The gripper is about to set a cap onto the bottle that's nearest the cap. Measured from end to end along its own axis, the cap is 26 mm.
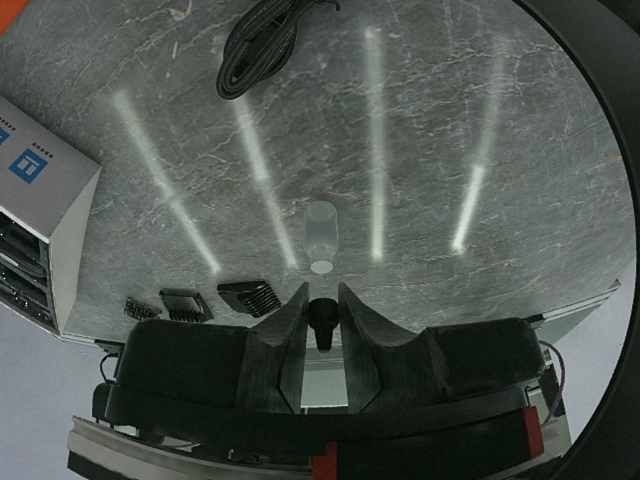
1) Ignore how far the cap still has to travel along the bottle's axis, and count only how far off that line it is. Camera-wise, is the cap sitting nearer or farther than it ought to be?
farther
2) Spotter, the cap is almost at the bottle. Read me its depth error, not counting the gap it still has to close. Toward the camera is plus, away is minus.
-7 mm
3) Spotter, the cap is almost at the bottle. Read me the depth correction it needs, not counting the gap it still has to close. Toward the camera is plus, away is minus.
+7 mm
